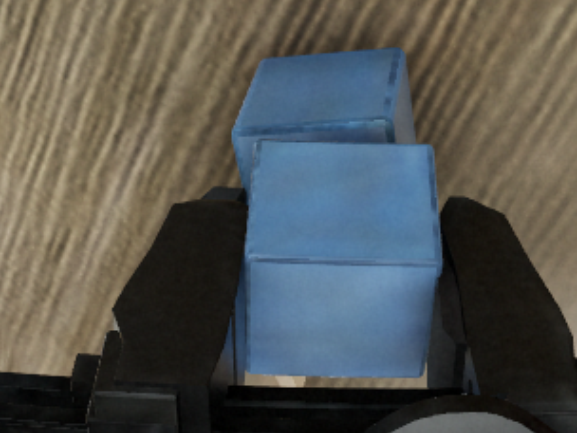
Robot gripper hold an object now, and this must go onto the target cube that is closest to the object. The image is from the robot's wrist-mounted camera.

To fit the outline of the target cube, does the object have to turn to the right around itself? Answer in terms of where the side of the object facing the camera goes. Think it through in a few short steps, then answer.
Across its leading end, its midline runs from (253, 199) to (425, 205)
Matched to the target cube, that would run from (255, 211) to (425, 193)
So it's rolled about 12° to the right
Answer: no
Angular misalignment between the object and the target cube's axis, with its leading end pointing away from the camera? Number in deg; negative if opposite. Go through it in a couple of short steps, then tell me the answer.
If it were straight, the object would be seen about 35° from end-on
It's seen about 45° from end-on
Its tail end leans 45 - 35 = 10° further from the camera, so its leading end points nearer to the camera
Answer: -10
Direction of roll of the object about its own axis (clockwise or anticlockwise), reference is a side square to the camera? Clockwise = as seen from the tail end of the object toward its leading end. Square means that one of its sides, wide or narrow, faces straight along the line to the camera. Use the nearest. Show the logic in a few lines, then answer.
Across its leading end, its midline runs from (253, 199) to (425, 205)
Square to the camera, that would run from (254, 202) to (425, 203)
So it's rolled about 3° clockwise
Answer: clockwise
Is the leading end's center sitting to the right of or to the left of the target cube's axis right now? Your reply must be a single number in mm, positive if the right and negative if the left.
3.2
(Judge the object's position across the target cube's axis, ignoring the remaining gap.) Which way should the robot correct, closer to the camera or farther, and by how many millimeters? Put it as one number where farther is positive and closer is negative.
+4.9 mm
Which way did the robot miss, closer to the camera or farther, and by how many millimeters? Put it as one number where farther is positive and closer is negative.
-4.9 mm
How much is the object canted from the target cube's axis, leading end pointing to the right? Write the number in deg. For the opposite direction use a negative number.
-9
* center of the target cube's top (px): (322, 199)
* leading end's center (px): (339, 203)
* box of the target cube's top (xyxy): [227, 119, 412, 270]
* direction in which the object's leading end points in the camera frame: [0.01, -0.53, 0.85]
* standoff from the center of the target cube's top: 7.1 mm
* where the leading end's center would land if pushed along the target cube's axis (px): (344, 181)
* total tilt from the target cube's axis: 13°
